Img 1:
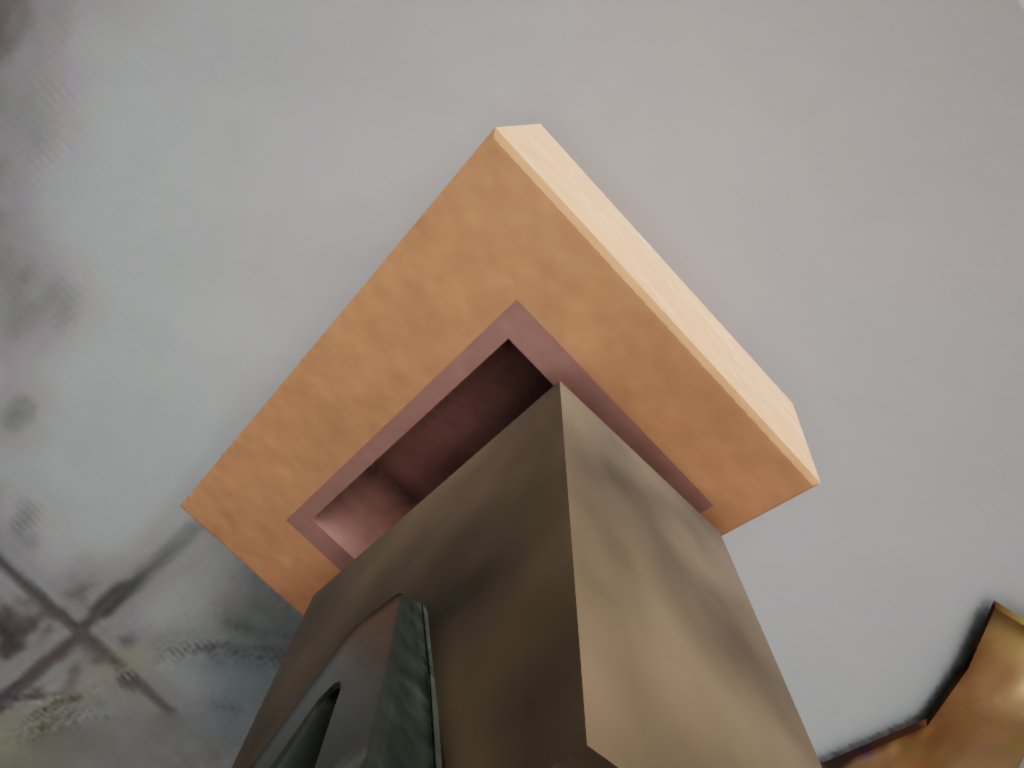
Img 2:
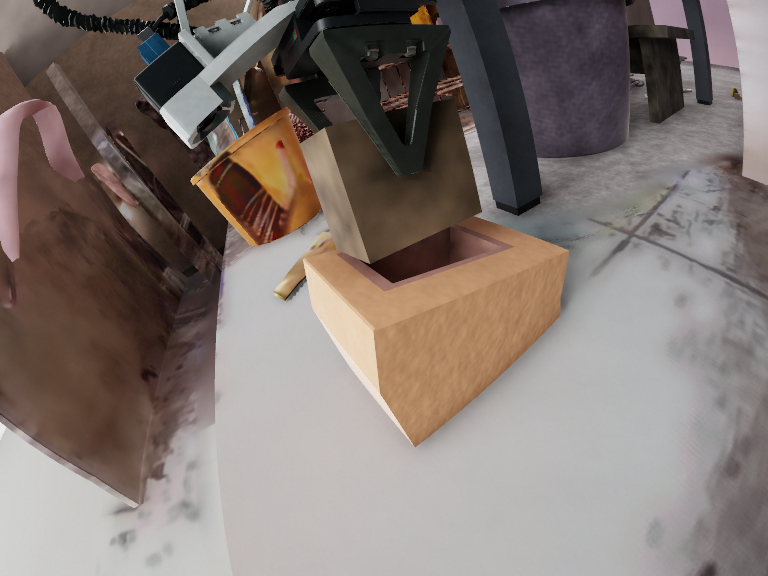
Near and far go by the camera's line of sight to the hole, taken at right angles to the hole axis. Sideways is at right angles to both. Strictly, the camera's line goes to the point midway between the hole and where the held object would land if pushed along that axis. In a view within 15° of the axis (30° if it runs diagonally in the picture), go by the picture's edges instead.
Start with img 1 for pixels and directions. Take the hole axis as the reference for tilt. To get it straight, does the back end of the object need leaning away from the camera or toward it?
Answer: Away from the camera

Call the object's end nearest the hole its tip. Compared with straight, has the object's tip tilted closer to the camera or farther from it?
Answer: Farther from the camera.

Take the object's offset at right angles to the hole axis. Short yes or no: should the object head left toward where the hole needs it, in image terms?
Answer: Yes

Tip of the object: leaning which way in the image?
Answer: Left
